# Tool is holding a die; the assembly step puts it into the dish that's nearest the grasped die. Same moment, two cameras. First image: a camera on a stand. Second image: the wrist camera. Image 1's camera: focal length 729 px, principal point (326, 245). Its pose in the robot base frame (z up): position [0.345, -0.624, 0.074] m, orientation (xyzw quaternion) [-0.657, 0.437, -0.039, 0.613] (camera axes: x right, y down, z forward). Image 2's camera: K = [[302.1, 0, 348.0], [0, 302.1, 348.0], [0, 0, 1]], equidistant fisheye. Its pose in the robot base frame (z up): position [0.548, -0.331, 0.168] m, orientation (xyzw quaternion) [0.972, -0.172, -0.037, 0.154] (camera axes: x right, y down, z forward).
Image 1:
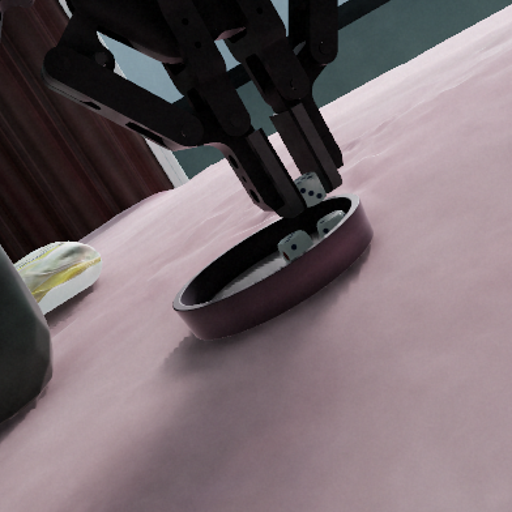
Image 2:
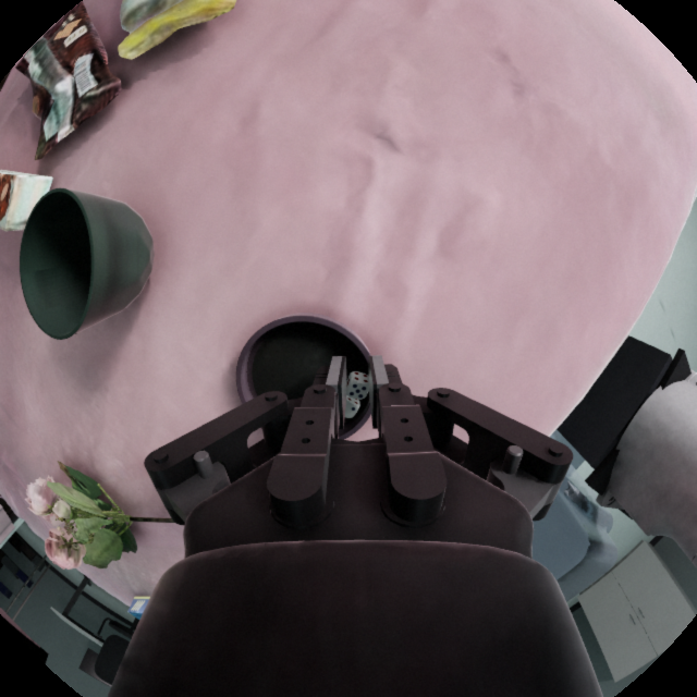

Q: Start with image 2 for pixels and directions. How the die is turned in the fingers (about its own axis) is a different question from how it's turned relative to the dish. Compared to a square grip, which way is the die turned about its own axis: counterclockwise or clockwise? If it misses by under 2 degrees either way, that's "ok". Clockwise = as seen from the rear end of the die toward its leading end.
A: Clockwise

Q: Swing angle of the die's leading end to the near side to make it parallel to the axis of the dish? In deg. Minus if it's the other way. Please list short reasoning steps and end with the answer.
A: Leading end at (357, 379)
10 mm back along its center line: (357, 390)
If it were straight, that would be at (357, 387)
The difference has a component of 2.6 px to the far side
At about 1.77 px/mm, that's 2.6 / 1.77 = 1.5 mm
Its rear end leans asin(1.5 / 10) = 9° that way, so its leading end points to the near side
=> -9

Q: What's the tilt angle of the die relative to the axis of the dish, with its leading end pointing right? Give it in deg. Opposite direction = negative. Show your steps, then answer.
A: Leading end at (357, 379)
10 mm back along its center line: (357, 390)
If it were straight, that would be at (357, 387)
The difference has a component of 0.5 px right
At about 1.95 px/mm, that's 0.5 / 1.95 = 0.3 mm
Its rear end leans asin(0.3 / 10) = 2° that way, so its leading end points left
=> -2

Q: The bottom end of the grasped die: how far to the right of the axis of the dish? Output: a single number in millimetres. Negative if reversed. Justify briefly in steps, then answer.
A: Leading end at (357, 379), dish at (304, 388)
Gap along the axis ≈ 3.6 mm
Pushed straight in, it lands at (357, 377)
Its miss has a component of 50.3 px right
Scale that way ≈ 1.8 px/mm
Offset = 50.3 / 1.8 = 27.9 mm
=> +27.9

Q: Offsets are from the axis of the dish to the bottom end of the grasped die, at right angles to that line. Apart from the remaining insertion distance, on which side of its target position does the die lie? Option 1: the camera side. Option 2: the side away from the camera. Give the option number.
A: 1

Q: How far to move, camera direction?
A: 12.2 mm away from the camera.
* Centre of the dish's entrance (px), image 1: (265, 248)
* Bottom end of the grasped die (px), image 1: (314, 200)
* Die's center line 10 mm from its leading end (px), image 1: (304, 179)
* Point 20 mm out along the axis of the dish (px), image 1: (238, 204)
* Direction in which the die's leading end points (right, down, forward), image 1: [0.43, 0.82, 0.38]
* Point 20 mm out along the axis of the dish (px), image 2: (299, 404)
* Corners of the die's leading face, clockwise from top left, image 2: (351, 369), (370, 374), (363, 390), (345, 385)
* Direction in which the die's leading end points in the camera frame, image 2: [0.02, -0.45, 0.89]
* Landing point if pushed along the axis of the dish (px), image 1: (319, 208)
